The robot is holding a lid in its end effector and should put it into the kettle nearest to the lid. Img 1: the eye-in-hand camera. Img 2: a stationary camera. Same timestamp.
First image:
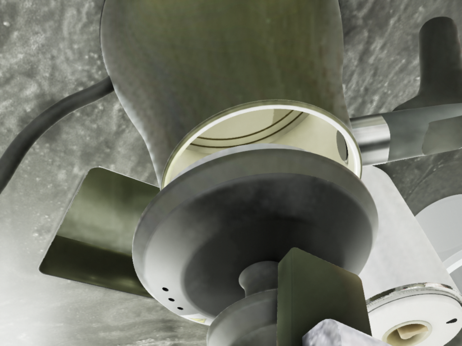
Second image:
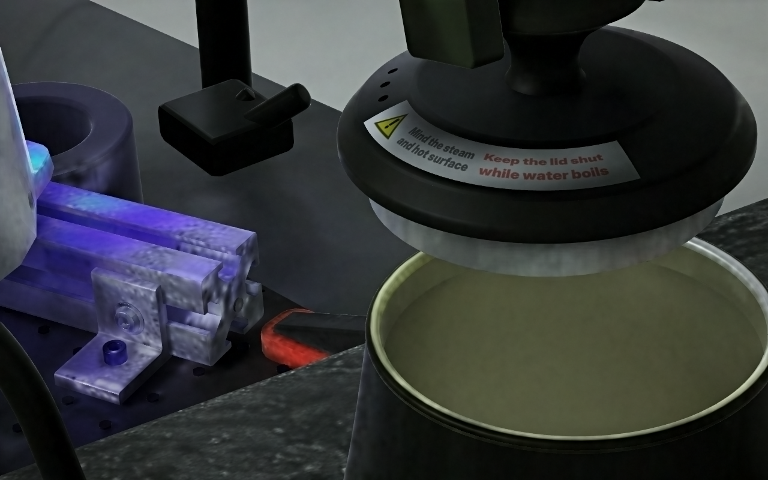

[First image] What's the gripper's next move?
Move the lid 7.3 mm to the right and 9.2 mm further from the camera. Then guide it straight in.
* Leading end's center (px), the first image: (251, 223)
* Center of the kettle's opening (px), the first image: (263, 190)
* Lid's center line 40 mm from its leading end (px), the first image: (274, 327)
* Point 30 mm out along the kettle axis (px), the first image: (279, 247)
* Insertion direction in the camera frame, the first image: [-0.13, -0.63, 0.76]
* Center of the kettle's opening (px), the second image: (572, 317)
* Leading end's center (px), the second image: (545, 183)
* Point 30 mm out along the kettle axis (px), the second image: (573, 184)
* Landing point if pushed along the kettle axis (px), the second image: (545, 288)
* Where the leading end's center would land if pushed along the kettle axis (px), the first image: (241, 178)
